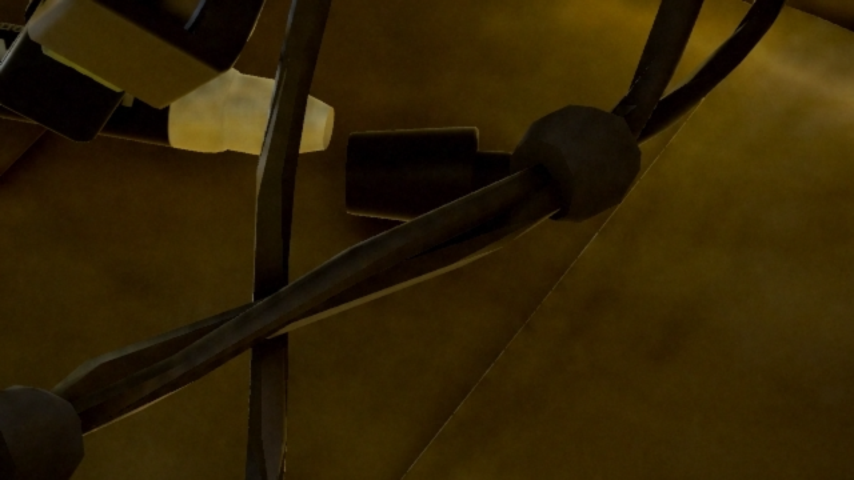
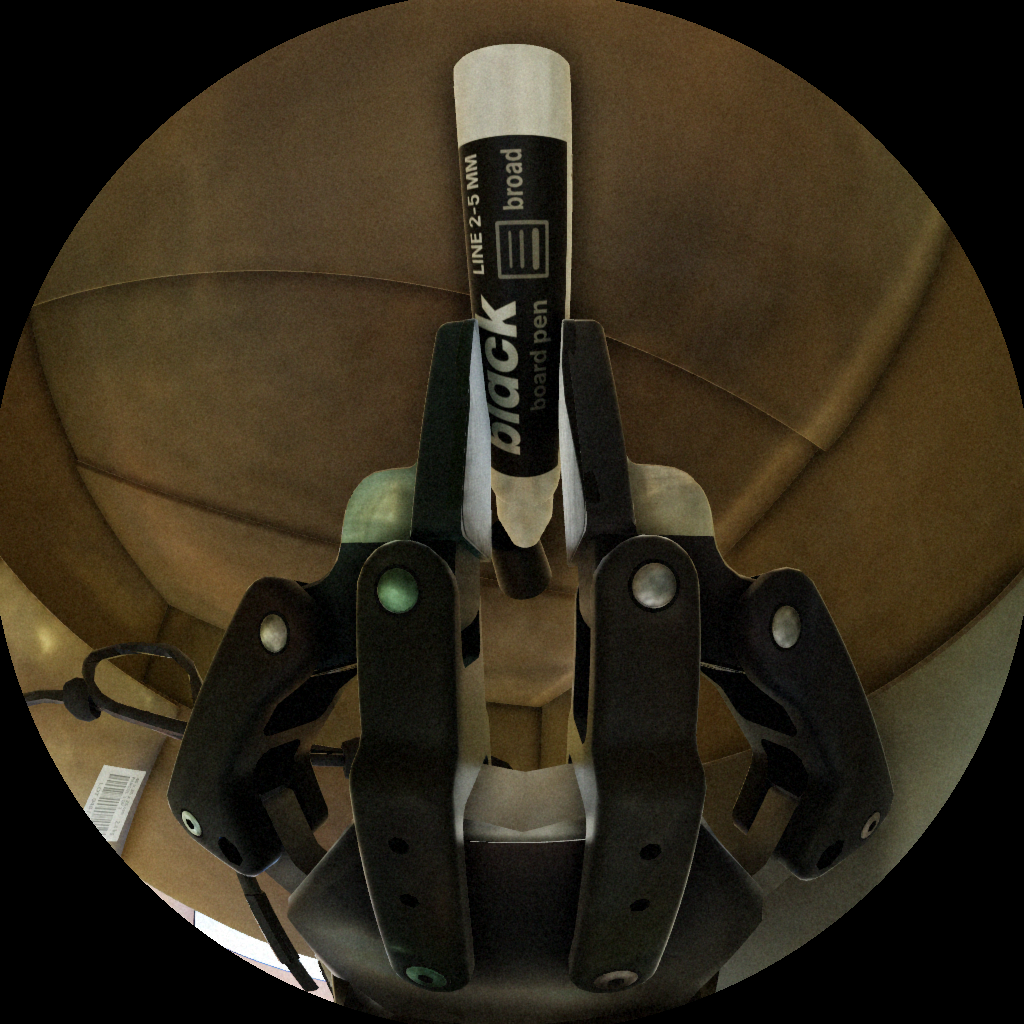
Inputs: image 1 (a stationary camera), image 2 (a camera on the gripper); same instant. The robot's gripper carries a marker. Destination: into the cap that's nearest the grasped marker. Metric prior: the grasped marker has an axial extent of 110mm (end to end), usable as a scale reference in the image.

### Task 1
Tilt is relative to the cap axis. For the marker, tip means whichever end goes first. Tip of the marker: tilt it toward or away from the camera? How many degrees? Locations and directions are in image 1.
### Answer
Away, 6°
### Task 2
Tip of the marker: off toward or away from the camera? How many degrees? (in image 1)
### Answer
Toward, 6°
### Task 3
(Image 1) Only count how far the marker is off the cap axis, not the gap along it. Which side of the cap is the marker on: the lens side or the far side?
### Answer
the lens side
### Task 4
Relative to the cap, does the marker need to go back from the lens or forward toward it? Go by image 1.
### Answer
Back from the lens, 1 mm.
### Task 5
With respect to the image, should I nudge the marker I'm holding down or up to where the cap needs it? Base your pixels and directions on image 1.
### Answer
down
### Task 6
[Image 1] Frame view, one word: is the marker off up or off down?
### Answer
up
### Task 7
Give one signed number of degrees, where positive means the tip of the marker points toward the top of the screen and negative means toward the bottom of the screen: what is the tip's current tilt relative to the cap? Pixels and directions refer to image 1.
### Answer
-8
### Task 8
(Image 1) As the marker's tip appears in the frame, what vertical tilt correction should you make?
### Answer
Tip tilted up
